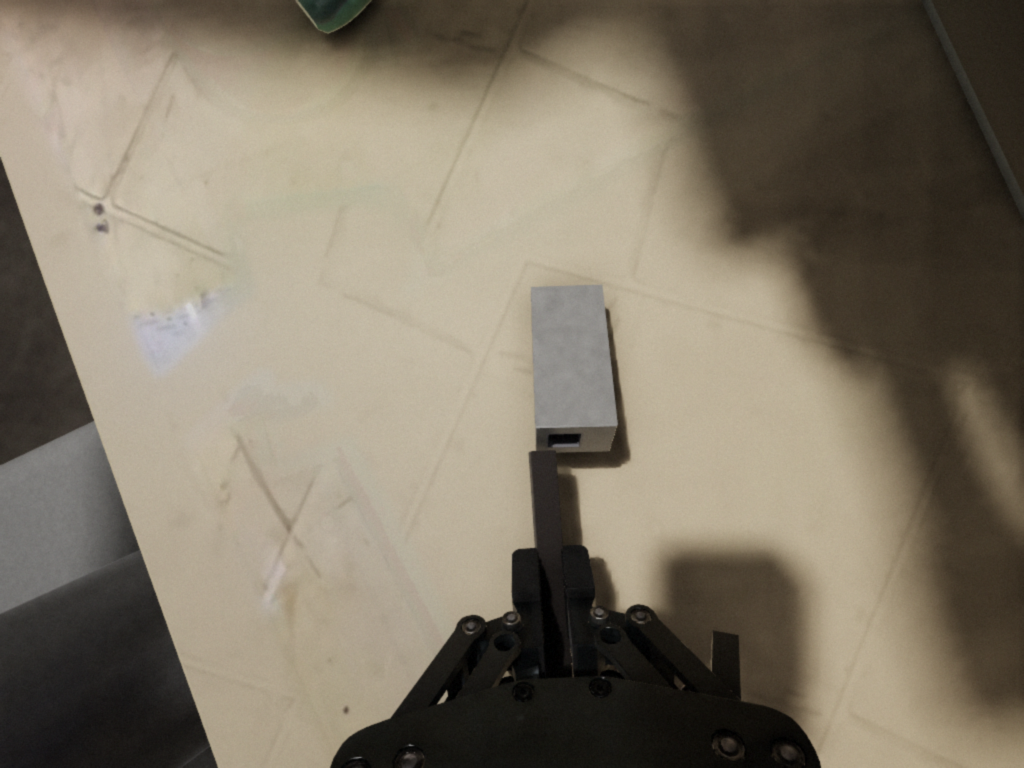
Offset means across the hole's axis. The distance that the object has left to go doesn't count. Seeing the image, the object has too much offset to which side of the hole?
The left

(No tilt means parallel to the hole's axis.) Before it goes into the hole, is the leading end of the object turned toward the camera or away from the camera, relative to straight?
toward

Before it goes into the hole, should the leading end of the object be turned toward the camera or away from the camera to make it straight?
away
